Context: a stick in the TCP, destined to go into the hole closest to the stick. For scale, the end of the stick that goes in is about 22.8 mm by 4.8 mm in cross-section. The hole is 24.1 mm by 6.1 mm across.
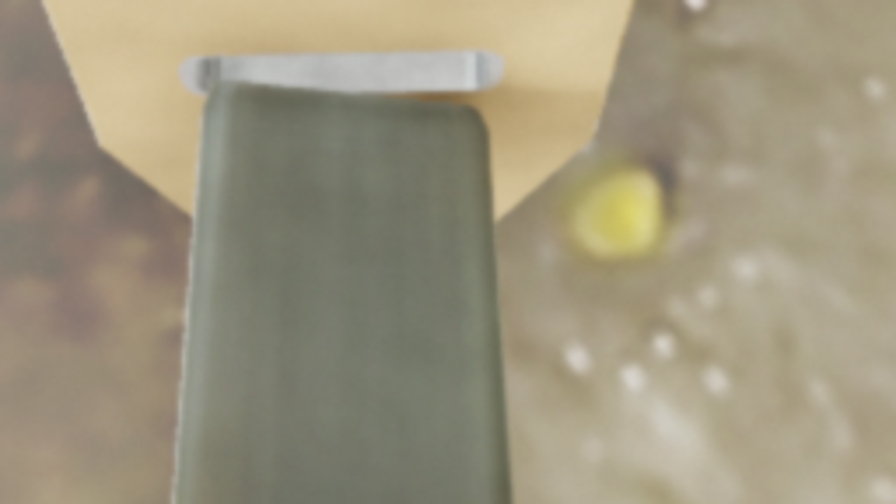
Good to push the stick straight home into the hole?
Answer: Not yet. Twist the stick 12.9° anticlockwise, as seen from its back end. Then push it straight in.
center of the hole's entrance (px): (341, 74)
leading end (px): (346, 102)
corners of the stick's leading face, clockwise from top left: (208, 74), (491, 103), (475, 129), (202, 101)
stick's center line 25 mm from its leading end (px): (345, 424)
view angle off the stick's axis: 61.6°
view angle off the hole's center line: 60.1°
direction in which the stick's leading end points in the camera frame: [0.02, -0.83, 0.56]
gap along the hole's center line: 2.7 mm
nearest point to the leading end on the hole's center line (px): (341, 103)
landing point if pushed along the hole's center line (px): (346, 73)
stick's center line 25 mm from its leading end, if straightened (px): (350, 423)
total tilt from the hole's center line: 0.8°
